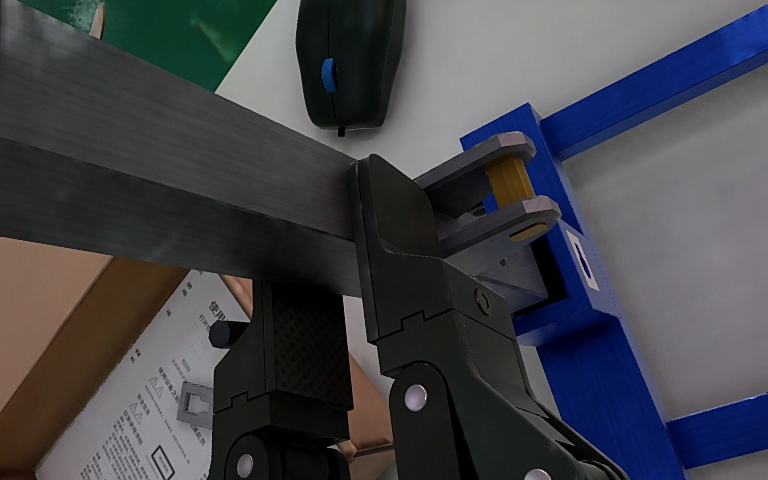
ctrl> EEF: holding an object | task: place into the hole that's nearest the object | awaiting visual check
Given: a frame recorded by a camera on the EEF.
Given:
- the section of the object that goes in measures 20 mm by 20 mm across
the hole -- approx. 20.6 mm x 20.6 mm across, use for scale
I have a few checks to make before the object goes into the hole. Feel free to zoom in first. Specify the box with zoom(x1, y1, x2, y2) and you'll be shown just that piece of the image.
zoom(390, 180, 610, 400)
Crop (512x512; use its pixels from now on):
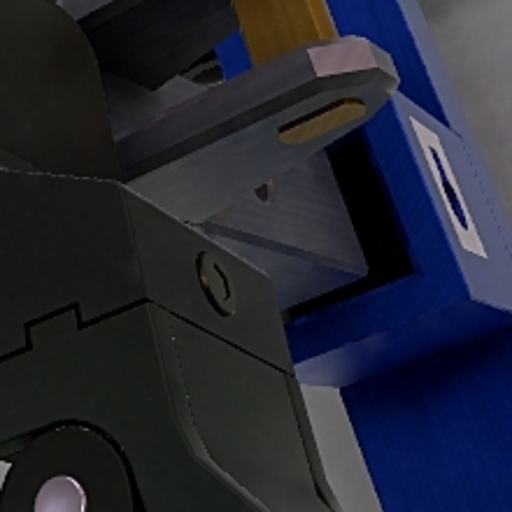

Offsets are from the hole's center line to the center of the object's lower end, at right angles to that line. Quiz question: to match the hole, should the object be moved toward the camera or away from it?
Toward it

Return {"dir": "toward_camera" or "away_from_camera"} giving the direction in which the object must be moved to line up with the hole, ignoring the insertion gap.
{"dir": "toward_camera"}

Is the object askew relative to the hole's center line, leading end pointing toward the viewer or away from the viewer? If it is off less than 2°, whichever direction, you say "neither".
toward
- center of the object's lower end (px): (280, 233)
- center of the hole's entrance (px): (316, 230)
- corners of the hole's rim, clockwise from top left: (223, 189), (361, 129), (418, 274), (272, 330)
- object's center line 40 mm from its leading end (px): (143, 191)
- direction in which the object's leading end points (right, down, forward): [0.55, 0.17, 0.82]
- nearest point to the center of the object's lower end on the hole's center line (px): (306, 226)
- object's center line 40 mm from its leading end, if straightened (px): (164, 192)
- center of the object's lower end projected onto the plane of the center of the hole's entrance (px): (291, 237)
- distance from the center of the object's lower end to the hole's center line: 3.7 mm
